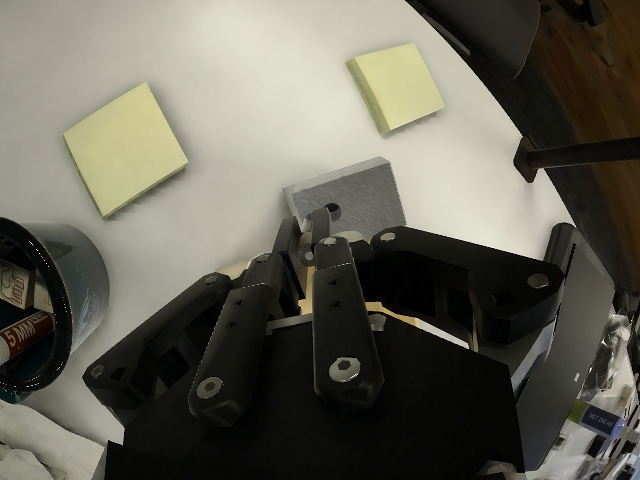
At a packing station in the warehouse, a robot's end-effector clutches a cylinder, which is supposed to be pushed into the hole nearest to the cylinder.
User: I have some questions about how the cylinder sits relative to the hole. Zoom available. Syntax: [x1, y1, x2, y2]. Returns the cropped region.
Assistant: [260, 160, 360, 260]
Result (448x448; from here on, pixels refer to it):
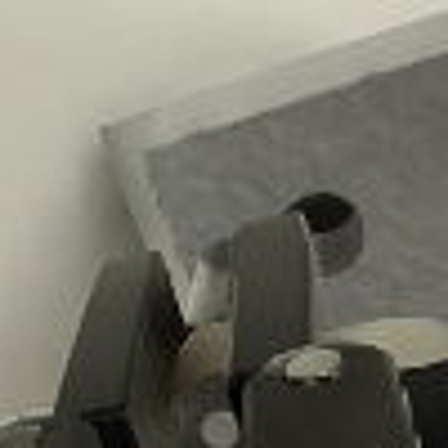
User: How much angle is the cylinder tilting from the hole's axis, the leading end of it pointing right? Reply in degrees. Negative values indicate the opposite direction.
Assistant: 0
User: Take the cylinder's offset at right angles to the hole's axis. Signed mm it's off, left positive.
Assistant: 10 mm
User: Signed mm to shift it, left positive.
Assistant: -10 mm
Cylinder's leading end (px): (240, 278)
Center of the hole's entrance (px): (321, 235)
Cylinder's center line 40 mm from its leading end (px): (223, 412)
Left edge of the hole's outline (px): (277, 235)
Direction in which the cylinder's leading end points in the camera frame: [0.02, -0.36, 0.93]
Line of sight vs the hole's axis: 15 deg
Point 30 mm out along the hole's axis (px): (325, 305)
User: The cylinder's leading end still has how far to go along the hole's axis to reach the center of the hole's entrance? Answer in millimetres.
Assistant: Hard to tell when looking along the axis: about 2 to 22 mm. A look from the side would settle it.
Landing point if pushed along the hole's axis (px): (244, 242)
